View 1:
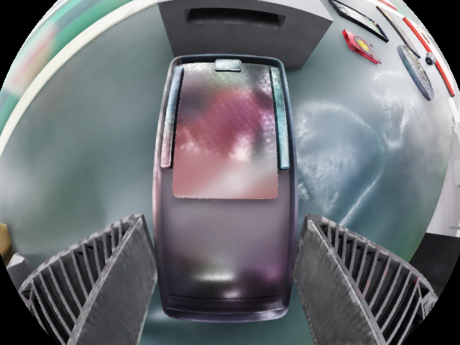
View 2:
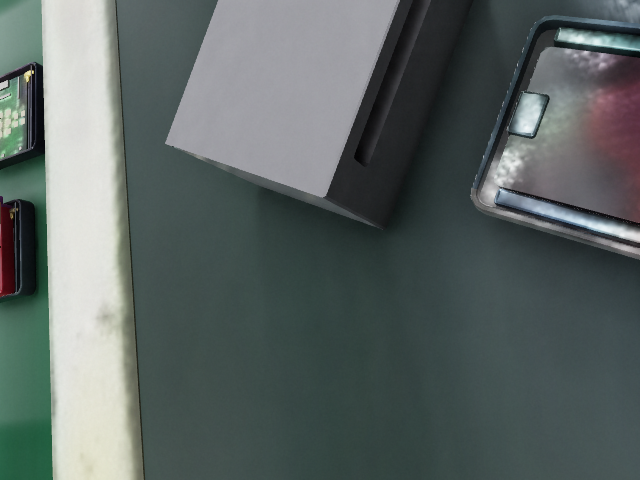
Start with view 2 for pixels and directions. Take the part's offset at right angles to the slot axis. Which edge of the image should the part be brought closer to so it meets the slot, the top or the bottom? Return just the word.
top
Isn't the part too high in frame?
No
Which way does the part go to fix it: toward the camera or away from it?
Toward the camera, 5.9 mm.
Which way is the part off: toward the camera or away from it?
Away from the camera, 5.9 mm.
